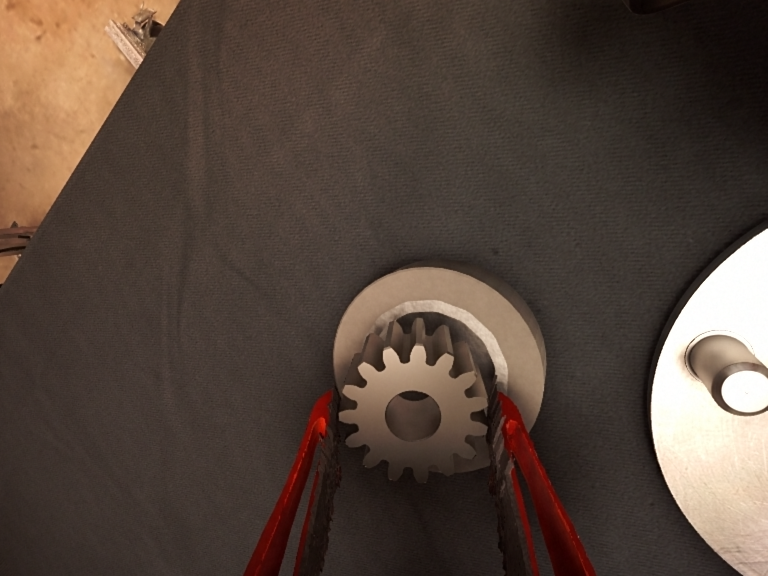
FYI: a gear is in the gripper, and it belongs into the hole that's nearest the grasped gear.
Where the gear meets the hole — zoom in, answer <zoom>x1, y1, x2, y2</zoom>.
<zoom>270, 230, 510, 470</zoom>
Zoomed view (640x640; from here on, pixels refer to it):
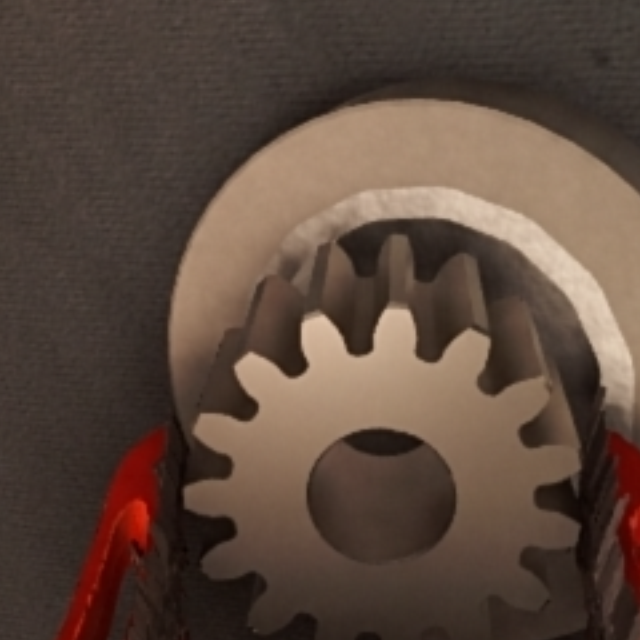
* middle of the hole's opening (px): (426, 384)
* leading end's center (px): (384, 398)
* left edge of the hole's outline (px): (265, 362)
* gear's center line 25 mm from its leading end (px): (381, 494)
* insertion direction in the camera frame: [0.35, -0.20, 0.92]
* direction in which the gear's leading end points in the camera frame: [0.07, -0.22, 0.97]
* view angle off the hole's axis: 26°
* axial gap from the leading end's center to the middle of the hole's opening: 6.8 mm
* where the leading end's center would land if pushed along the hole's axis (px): (399, 379)

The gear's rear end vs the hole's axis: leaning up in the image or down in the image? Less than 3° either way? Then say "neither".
neither
